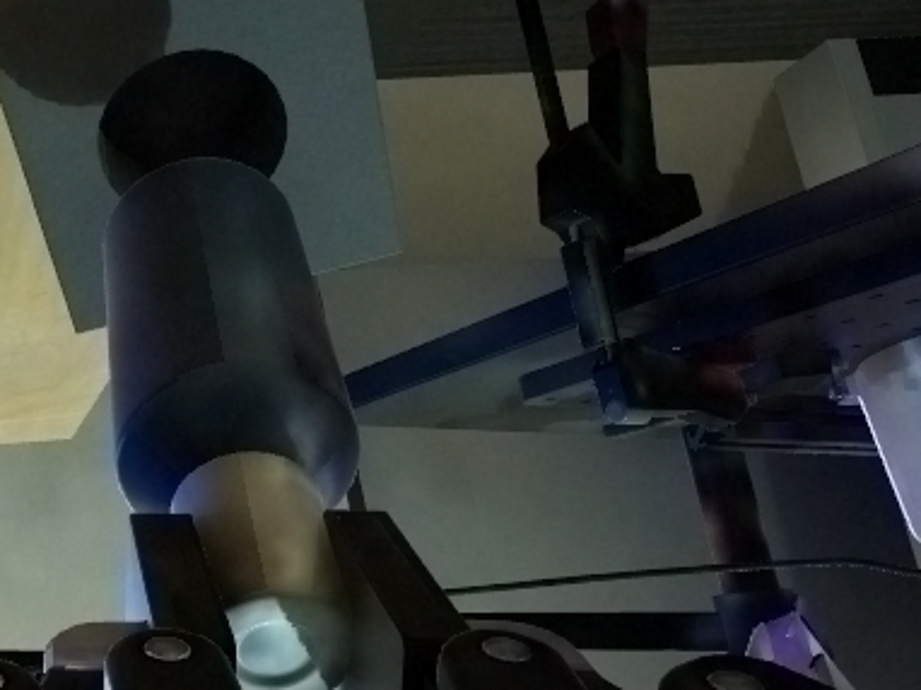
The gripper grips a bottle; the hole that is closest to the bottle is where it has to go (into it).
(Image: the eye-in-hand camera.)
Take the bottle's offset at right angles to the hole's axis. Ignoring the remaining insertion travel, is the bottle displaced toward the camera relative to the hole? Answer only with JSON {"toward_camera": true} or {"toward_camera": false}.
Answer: {"toward_camera": false}

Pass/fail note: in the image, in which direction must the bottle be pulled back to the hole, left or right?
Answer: Right

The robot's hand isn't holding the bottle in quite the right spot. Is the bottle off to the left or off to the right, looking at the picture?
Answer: It's off to the left.

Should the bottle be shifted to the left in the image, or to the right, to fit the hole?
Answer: It should be shifted to the right.
